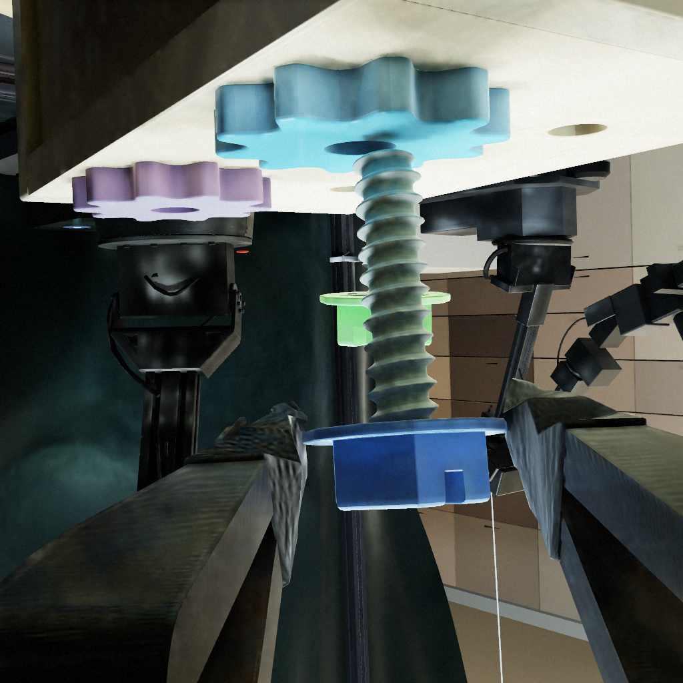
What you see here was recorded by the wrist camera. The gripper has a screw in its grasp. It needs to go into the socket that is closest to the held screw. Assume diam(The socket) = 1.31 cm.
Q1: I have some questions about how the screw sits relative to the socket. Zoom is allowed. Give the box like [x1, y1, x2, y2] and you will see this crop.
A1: [250, 80, 670, 500]
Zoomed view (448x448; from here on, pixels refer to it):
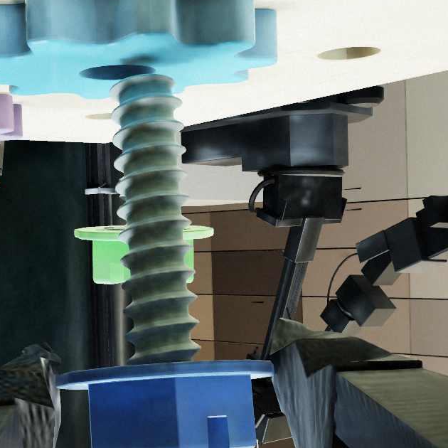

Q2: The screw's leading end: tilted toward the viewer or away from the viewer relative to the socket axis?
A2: away

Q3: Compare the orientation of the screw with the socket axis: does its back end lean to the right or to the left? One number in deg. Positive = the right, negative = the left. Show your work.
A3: Leading end at (141, 83)
50 mm back along its center line: (162, 389)
If it were straight, that would be at (151, 386)
The difference has a component of 9.9 px to the right
At about 6.24 px/mm, that's 9.9 / 6.24 = 1.6 mm
Its back end leans asin(1.6 / 50) = 2° that way, so its leading end points to the left
Answer: 2

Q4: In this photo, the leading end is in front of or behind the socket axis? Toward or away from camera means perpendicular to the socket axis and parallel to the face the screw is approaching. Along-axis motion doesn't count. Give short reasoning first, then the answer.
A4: Leading end at (141, 83), socket at (117, 73)
Gap along the axis ≈ 3.3 mm
Pushed straight in, it lands at (141, 63)
Its miss has a component of 8.9 px toward the viewer
Scale that way ≈ 1.19 px/mm
Offset = 8.9 / 1.19 = 7.5 mm
Answer: in front
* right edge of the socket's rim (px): (155, 71)
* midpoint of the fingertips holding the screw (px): (160, 347)
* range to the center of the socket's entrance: 15.6 cm
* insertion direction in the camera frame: [-0.03, -1.00, -0.04]
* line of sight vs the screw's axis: 68°
